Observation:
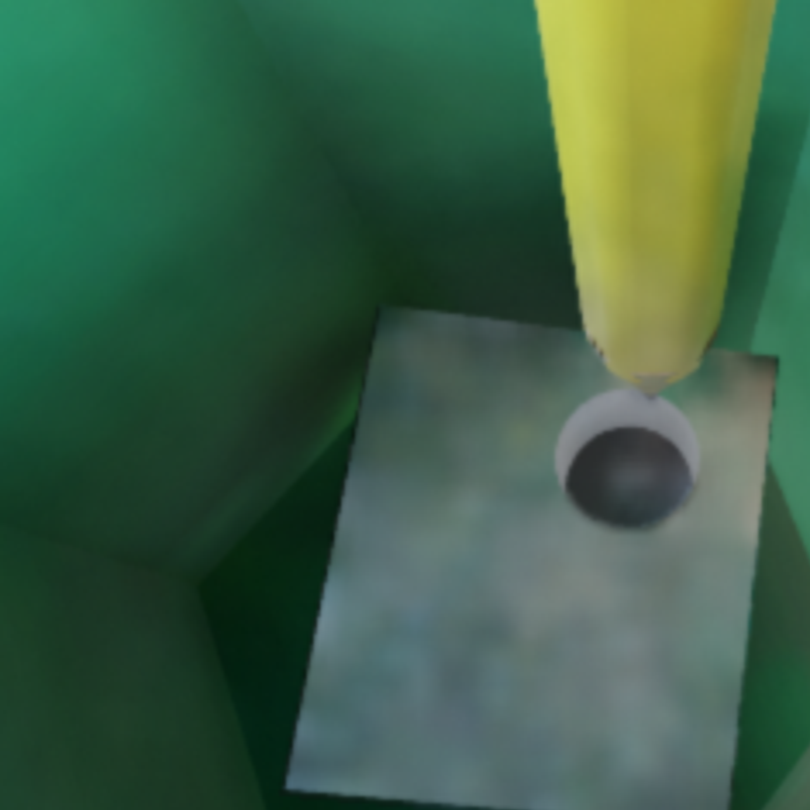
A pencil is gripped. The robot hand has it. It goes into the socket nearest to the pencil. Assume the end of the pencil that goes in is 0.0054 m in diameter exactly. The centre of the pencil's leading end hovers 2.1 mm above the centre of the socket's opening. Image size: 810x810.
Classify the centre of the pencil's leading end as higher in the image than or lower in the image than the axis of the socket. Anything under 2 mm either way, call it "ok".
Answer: higher
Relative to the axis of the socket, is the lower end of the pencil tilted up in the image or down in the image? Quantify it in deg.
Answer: 1° down
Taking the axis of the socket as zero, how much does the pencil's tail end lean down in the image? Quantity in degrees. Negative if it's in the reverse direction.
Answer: -1
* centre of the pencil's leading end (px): [650, 396]
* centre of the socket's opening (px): [627, 457]
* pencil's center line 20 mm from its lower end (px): [652, 295]
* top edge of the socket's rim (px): [630, 388]
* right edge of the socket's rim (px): [699, 459]
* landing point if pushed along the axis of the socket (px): [650, 403]
